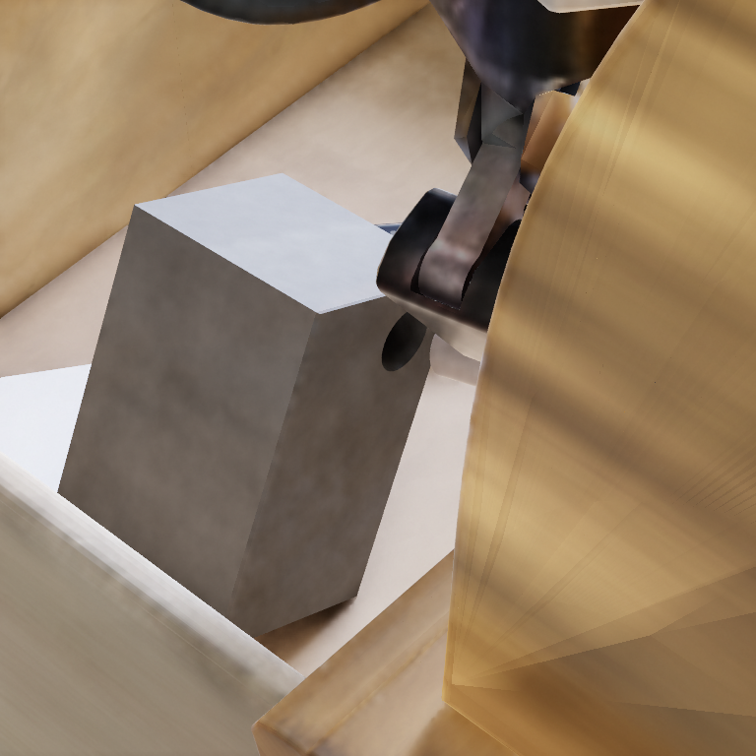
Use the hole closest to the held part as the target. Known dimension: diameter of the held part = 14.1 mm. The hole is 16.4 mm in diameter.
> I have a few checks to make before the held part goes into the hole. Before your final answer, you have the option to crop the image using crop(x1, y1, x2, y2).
crop(310, 230, 470, 390)
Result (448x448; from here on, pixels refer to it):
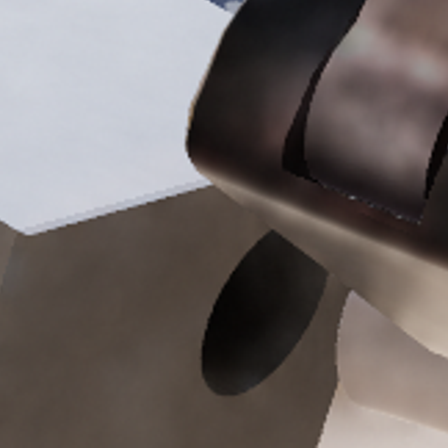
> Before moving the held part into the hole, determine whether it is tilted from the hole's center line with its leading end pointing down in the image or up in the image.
Down
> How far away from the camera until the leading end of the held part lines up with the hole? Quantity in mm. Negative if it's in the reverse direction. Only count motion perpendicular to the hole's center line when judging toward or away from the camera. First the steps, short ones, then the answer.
Leading end at [369, 317], hole at [266, 306]
Gap along the axis ≈ 11.2 mm
Pushed straight in, it lands at [262, 255]
Its miss has a component of 29.5 px closer to the camera
Scale that way ≈ 5.72 px/mm
Offset = 29.5 / 5.72 = 5.2 mm
Answer: 5.2
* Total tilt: 12 deg
